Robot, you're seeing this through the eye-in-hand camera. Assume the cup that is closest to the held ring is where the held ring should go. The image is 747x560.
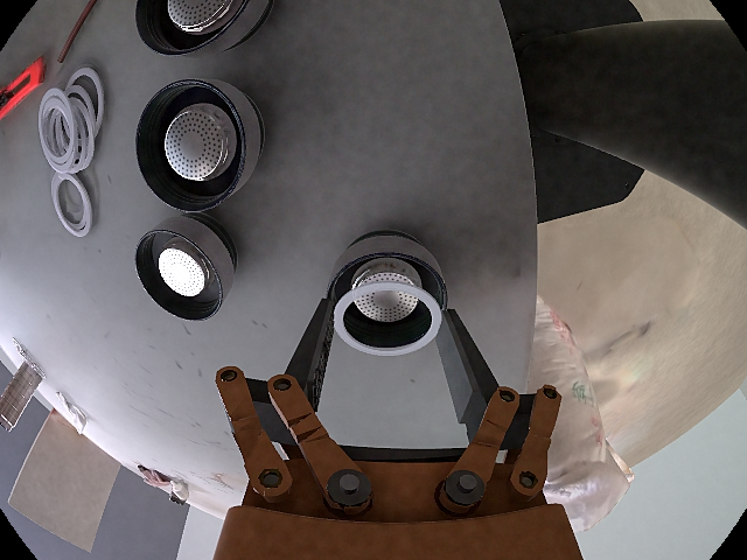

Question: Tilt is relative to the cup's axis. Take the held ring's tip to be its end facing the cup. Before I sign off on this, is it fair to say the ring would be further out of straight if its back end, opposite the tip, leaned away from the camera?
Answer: Yes
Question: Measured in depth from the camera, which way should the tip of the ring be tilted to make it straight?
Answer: Away from the camera
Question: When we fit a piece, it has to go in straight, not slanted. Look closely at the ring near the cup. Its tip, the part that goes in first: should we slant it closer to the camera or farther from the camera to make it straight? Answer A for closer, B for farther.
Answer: B
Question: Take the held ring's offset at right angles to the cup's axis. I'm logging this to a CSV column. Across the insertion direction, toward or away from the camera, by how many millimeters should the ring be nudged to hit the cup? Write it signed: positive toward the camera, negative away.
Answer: 5
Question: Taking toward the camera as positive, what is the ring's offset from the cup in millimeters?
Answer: -5 mm
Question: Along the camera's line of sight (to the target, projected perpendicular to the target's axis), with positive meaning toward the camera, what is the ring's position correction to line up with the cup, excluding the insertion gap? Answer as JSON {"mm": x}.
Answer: {"mm": 5}
